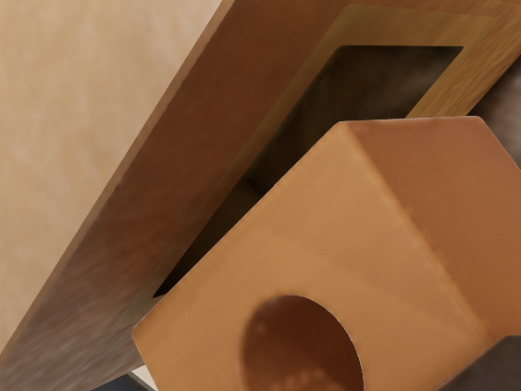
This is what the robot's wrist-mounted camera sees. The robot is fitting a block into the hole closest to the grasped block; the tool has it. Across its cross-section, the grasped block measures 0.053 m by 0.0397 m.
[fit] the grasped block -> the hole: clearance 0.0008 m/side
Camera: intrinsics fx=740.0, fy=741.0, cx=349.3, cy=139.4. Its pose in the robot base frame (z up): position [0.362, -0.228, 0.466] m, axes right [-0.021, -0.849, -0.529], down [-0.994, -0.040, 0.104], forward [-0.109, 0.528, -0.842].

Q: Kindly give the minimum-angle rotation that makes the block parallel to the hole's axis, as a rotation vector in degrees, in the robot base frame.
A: [3, -3, 6]
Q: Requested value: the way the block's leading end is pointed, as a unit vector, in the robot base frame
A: [0.76, 0.65, -0.08]
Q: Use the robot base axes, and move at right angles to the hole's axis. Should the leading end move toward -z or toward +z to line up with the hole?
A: -z
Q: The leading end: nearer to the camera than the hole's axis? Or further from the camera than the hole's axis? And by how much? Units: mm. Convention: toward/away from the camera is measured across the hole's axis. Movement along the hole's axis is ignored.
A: nearer, 3.9 mm
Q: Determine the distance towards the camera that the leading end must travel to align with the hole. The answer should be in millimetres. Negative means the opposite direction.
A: -3.9
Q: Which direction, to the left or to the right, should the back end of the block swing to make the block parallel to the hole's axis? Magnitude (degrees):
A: right, 8°
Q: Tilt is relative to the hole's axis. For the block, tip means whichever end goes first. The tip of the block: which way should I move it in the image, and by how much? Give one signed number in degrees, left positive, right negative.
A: 8°
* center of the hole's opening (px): [314, 167]
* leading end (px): [308, 218]
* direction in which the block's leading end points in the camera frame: [-0.53, -0.79, 0.32]
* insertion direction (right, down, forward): [-0.63, -0.71, 0.31]
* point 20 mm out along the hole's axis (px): [391, 257]
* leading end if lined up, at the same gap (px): [341, 198]
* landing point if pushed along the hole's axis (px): [281, 185]
